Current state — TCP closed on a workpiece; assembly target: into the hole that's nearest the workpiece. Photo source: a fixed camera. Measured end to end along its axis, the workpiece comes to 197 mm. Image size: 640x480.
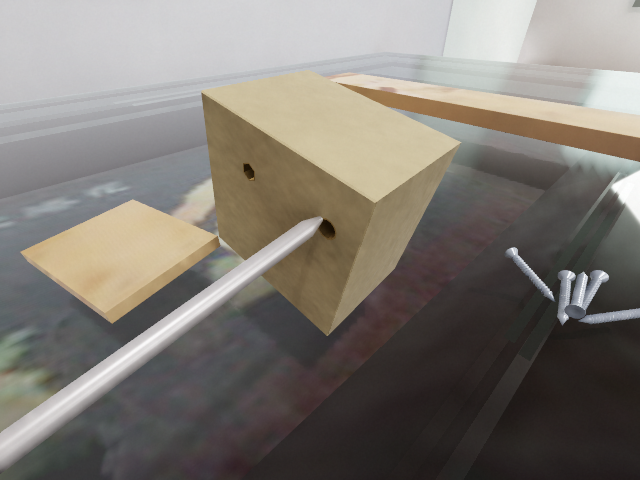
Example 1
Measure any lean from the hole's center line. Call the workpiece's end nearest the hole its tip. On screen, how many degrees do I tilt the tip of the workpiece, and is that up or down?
3°, down

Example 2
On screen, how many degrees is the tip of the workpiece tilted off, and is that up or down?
3°, up

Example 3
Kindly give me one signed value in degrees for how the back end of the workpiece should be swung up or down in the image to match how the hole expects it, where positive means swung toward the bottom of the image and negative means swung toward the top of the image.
-3°

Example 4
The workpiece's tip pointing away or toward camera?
toward

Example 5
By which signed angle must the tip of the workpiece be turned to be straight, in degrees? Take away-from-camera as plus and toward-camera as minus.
+3°

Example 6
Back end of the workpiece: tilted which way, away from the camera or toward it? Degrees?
Away from the camera, 3°

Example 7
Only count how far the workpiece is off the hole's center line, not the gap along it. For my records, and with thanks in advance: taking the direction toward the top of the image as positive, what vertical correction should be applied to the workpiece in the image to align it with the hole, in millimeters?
-3.4 mm

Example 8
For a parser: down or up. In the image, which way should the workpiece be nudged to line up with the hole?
down

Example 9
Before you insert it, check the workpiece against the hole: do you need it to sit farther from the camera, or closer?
Farther

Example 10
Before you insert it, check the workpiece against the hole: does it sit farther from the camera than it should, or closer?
Closer
